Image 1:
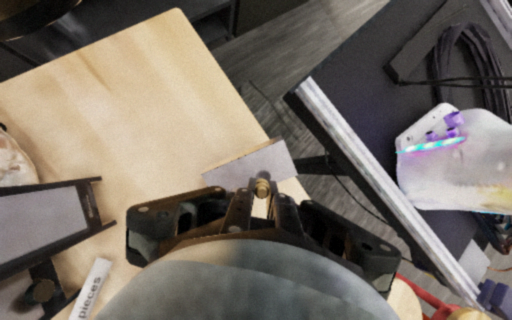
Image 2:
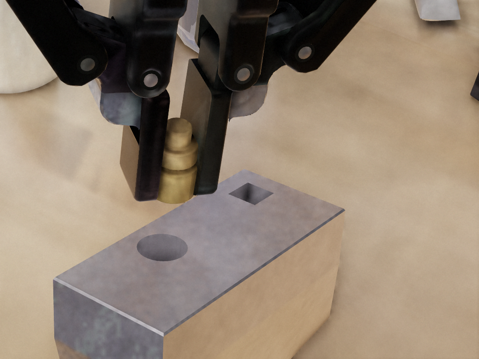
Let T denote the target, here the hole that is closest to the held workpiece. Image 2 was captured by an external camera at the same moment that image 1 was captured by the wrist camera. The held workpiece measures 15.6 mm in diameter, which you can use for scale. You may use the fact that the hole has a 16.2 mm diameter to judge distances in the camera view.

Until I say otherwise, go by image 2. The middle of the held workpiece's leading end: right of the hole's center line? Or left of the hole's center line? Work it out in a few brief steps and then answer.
Leading end at (170, 188), hole at (162, 247)
Gap along the axis ≈ 20.4 mm
Pushed straight in, it lands at (168, 244)
Its miss has a component of 6.4 px right
Scale that way ≈ 3.18 px/mm
Offset = 6.4 / 3.18 = 2.0 mm
So: right
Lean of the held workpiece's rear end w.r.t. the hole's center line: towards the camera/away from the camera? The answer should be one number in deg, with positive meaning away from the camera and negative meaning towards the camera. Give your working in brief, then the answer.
Leading end at (170, 188)
20 mm back along its center line: (177, 136)
If it were straight, that would be at (172, 129)
The difference has a component of 5.8 px towards the camera
At about 1.47 px/mm, that's 5.8 / 1.47 = 3.9 mm
Its rear end leans asin(3.9 / 20) = 11° that way, so its leading end points away from the camera
So: -11
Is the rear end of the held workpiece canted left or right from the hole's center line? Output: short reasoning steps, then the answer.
Leading end at (170, 188)
20 mm back along its center line: (177, 136)
If it were straight, that would be at (172, 129)
The difference has a component of 4.9 px right
At about 3.37 px/mm, that's 4.9 / 3.37 = 1.5 mm
Its rear end leans asin(1.5 / 20) = 4° that way, so its leading end points left
So: right
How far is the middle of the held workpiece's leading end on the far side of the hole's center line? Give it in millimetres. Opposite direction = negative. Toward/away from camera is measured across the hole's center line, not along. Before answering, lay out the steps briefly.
Image 2: leading end at (170, 188), hole at (162, 247)
Image 1: leading end at (261, 186), hole at (263, 177)
Let g be the gap along the axis, d the offset away from image 2's camera, and s the offset to the right in image 2
s ≈ 2.0 mm
In image 2 it looks 18.2 mm out along the axis: 0.85 g + 0.53 d = 18.2
In image 1 it looks 8.6 mm out along the axis: 0.41 g + 0.8 d - 0.45 s = 8.6
Solving: g = 20.6 mm, d = 1.3 mm
So: 1.3
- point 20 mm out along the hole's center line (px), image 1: (263, 185)
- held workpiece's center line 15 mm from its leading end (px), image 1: (261, 190)
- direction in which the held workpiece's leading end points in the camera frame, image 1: [0.00, -0.12, 0.99]
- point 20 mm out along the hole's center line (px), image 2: (164, 191)
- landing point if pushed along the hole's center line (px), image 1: (261, 177)
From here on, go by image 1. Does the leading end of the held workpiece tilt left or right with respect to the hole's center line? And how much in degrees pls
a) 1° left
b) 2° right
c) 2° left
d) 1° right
c
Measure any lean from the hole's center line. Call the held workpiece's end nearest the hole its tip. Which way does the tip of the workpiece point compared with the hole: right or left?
Left
